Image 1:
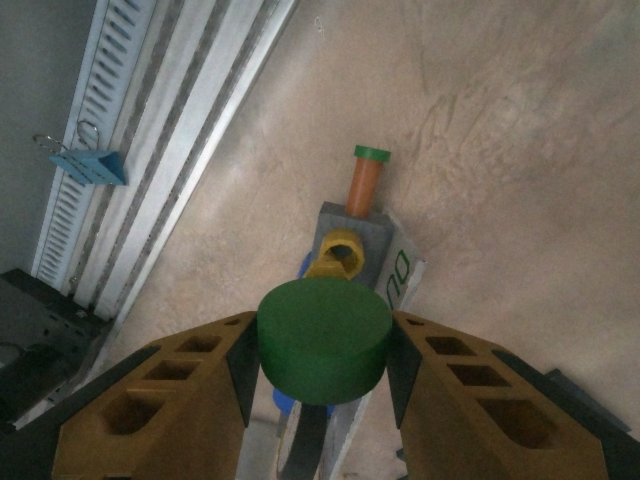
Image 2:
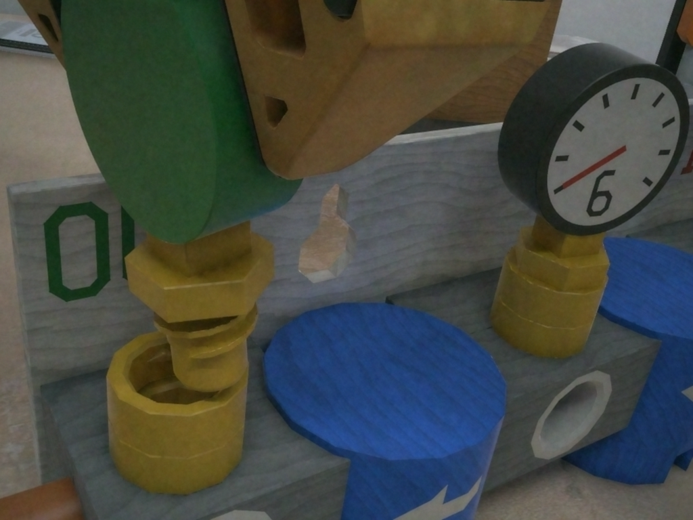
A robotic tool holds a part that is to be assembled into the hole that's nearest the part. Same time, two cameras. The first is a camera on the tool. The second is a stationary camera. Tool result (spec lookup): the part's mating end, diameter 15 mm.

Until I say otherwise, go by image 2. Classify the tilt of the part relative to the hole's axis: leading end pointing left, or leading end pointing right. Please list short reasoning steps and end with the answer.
Leading end at [211, 371]
50 mm back along its center line: [190, 145]
If it were straight, that would be at [221, 145]
The difference has a component of 31.2 px left
At about 5.87 px/mm, that's 31.2 / 5.87 = 5.3 mm
Its rear end leans asin(5.3 / 50) = 6° that way, so its leading end points right
Final answer: right

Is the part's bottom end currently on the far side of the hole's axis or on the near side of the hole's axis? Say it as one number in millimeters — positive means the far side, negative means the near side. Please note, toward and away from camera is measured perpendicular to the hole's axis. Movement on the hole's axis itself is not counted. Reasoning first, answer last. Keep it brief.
Image 2: leading end at [211, 371], hole at [179, 368]
Image 1: leading end at [326, 265], hole at [340, 260]
Let g be the gap along the axis, d the offset away from image 2's camera, and s the offset to the right in image 2
s ≈ 6.5 mm
In image 2 it looks -0.8 mm out along the axis: 0.78 g + 0.63 d - 0.02 s = -0.8
In image 1 it looks -8.6 mm across the axis (right is positive): 0.83 d - 0.56 s = -8.6
Solving: g = 4.0 mm, d = -6.0 mm
Final answer: -6.0
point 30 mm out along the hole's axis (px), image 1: [339, 286]
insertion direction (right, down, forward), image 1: [0.11, -0.37, 0.92]
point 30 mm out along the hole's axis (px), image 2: [182, 246]
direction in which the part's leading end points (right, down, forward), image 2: [-0.02, 0.86, 0.52]
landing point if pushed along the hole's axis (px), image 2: [210, 386]
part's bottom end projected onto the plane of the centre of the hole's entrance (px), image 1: [327, 262]
